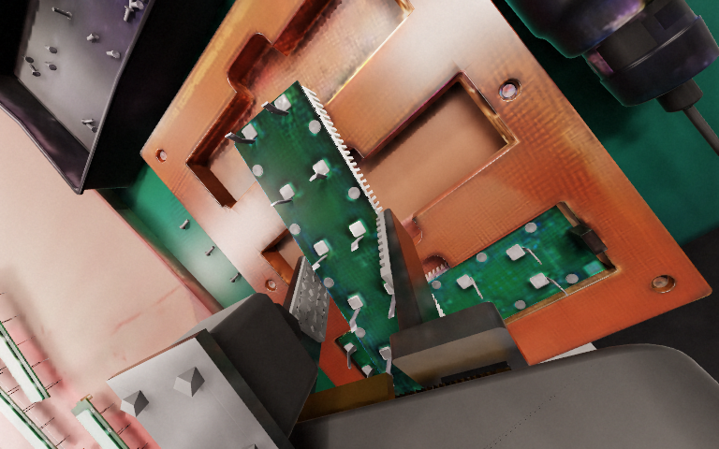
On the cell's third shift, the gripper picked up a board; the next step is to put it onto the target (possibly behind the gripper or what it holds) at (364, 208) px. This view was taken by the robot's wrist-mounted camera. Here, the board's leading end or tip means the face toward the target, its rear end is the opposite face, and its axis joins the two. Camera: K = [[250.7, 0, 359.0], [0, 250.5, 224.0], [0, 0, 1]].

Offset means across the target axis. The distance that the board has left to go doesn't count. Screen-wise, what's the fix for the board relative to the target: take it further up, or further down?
Take it further up on the screen.

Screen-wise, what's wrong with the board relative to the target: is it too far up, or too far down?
It's too far down on the screen.

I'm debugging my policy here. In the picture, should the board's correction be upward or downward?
Upward

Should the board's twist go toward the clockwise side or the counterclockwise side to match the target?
counterclockwise

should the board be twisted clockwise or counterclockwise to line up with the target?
counterclockwise

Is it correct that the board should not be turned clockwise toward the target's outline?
Yes

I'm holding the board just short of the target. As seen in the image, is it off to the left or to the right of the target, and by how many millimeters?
To the right, 3.4 mm
